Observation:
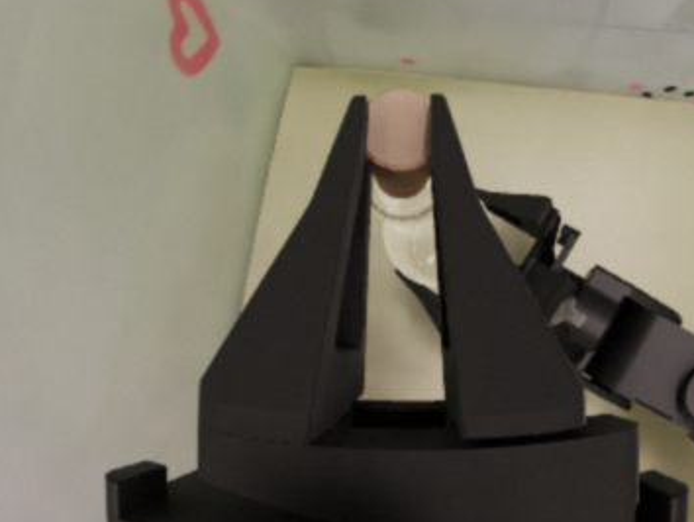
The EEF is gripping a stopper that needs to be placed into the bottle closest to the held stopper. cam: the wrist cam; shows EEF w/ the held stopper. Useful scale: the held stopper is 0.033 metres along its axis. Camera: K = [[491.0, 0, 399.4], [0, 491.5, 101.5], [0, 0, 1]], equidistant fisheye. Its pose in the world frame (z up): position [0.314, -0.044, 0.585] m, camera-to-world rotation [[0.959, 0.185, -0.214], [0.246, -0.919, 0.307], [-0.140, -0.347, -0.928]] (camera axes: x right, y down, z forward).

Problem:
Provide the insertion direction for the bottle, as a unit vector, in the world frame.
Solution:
[0.00, 0.00, -1.00]

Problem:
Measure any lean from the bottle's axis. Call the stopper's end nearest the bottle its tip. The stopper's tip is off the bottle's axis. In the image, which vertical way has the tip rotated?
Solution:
Down

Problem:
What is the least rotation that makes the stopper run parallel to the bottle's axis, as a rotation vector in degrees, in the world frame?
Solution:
[10, -5, 0]

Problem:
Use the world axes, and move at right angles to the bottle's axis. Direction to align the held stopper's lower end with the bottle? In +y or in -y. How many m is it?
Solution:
0.000 m

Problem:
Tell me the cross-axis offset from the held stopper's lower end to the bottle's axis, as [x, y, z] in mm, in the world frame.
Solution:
[0.3, -0.3, 0.0]

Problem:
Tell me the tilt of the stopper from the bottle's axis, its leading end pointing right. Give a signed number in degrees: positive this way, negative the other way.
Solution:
-7.6

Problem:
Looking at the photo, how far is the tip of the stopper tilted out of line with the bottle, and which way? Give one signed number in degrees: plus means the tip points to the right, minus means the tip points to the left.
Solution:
-7.6°

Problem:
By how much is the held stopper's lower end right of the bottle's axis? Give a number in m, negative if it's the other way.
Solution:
0.000
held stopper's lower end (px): x=402, y=173
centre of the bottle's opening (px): x=403, y=176
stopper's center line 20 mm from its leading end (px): x=401, y=148
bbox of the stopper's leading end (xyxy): [374, 149, 429, 199]
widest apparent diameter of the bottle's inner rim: 70 px
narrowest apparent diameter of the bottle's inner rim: 66 px
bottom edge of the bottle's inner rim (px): x=403, y=211
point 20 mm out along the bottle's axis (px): x=394, y=162
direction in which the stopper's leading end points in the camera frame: [0.01, 0.49, 0.87]
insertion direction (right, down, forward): [0.14, 0.35, 0.93]

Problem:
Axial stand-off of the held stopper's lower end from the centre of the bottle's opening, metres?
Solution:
Unclear from nearly end-on: probably 0.000 to 0.013 m. A look from the side would help.
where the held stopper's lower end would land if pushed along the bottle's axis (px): x=403, y=175
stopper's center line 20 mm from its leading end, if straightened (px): x=391, y=158
